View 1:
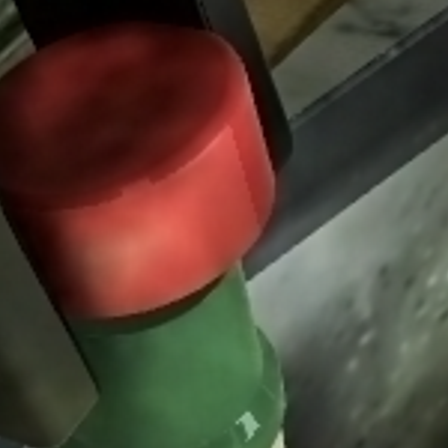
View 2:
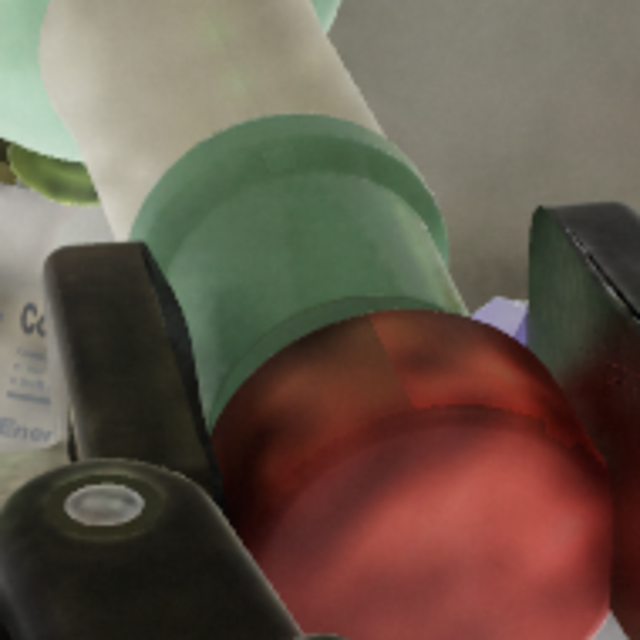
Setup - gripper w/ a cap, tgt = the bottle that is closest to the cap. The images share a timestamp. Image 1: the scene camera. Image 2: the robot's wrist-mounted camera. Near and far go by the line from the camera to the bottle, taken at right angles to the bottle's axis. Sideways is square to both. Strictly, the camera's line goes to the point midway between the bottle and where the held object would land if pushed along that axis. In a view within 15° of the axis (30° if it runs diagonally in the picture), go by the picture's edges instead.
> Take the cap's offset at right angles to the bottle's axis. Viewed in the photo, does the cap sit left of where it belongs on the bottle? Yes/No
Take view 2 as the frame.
No
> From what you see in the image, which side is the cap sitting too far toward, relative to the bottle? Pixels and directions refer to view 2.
The right
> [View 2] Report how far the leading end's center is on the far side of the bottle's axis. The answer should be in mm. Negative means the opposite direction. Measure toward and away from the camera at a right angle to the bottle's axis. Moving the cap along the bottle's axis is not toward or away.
1.9
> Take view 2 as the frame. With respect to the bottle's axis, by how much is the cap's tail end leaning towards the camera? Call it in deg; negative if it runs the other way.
5
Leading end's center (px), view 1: [135, 216]
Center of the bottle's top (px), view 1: [123, 253]
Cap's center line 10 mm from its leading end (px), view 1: [104, 131]
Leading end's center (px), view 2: [386, 470]
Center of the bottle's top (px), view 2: [354, 420]
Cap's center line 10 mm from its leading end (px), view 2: [423, 550]
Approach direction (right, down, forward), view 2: [-0.11, -0.54, 0.83]
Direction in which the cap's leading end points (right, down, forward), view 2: [-0.09, -0.47, 0.88]
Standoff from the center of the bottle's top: 4.2 mm
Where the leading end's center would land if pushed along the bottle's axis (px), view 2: [371, 436]
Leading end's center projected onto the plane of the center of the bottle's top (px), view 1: [143, 249]
